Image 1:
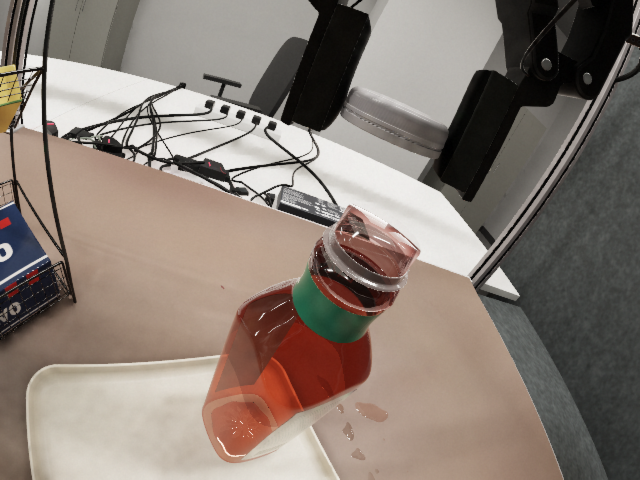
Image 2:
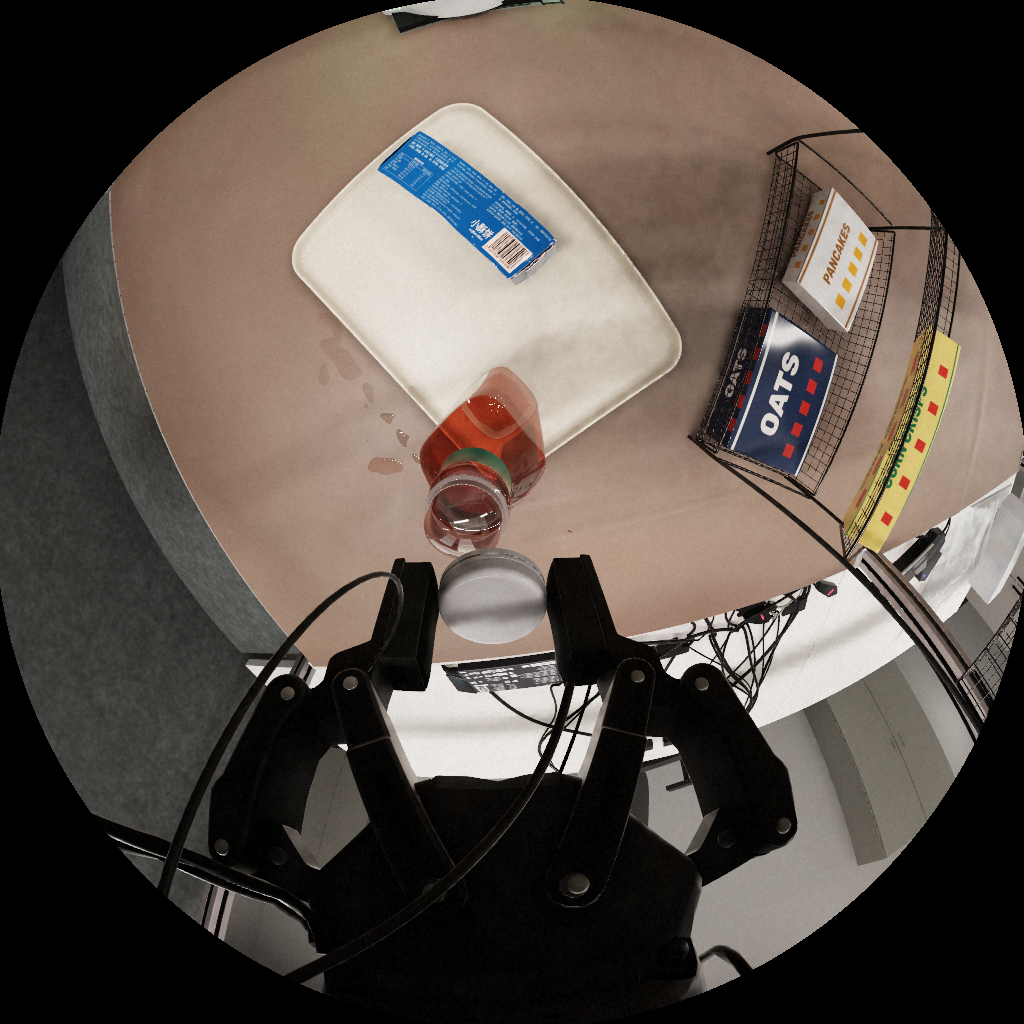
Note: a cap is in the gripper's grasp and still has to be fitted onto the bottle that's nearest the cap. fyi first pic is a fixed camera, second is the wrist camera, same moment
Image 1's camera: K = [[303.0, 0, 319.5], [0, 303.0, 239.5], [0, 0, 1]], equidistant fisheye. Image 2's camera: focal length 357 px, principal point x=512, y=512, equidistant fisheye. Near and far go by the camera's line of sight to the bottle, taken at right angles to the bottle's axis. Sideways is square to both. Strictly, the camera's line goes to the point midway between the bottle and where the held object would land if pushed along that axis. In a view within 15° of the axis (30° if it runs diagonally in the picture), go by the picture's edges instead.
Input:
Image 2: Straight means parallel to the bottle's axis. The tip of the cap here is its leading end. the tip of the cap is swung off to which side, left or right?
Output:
left
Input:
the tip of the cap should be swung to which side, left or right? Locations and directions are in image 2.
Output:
right
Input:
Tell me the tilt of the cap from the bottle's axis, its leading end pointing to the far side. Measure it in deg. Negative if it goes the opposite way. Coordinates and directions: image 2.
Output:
2
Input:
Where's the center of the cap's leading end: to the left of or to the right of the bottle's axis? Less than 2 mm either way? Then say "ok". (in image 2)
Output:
right
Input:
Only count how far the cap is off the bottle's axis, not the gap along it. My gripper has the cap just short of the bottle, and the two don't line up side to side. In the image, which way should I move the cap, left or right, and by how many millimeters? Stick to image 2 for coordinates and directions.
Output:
Left, 17 mm
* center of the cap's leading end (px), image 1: x=390, y=133
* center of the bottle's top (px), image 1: x=384, y=228
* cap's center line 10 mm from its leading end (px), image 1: x=400, y=109
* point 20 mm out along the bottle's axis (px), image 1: x=411, y=187
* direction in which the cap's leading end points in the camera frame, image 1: [-0.33, 0.79, 0.52]
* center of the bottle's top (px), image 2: x=461, y=530
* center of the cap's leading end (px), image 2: x=492, y=590
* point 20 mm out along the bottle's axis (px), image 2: x=453, y=557
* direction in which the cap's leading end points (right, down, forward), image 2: [-0.06, -0.50, 0.86]
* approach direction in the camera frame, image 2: [0.04, -0.51, 0.86]
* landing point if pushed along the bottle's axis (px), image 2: x=498, y=539
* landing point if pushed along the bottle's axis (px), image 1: x=349, y=205
